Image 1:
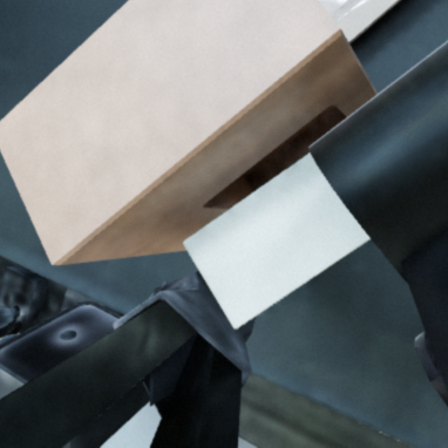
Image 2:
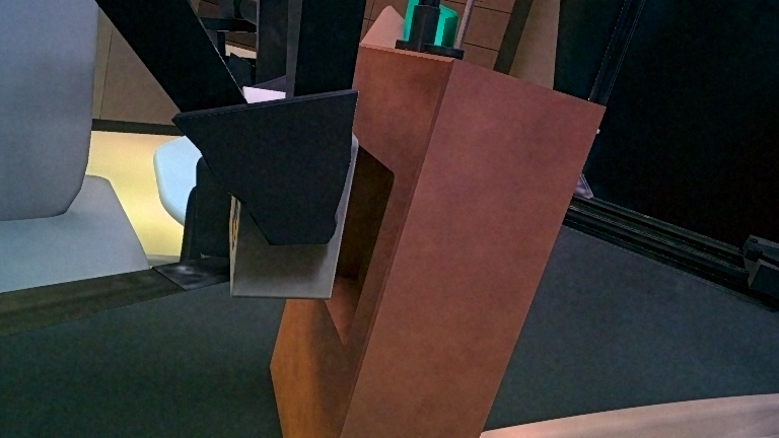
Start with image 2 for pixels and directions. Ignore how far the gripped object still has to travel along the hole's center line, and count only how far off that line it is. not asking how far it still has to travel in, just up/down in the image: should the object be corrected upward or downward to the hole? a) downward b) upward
a
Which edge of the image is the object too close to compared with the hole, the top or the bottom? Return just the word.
top
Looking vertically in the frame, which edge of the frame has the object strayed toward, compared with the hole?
The top edge
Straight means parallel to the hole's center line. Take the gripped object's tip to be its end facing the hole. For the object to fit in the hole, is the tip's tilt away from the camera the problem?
No
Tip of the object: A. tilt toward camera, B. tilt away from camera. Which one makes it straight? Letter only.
B
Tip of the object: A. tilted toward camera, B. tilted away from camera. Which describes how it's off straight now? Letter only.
A
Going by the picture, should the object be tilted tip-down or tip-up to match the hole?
tip-down
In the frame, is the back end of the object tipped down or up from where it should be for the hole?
down
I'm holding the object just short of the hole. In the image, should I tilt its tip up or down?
Down
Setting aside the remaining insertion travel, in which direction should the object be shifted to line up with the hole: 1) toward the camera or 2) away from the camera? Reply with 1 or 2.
1
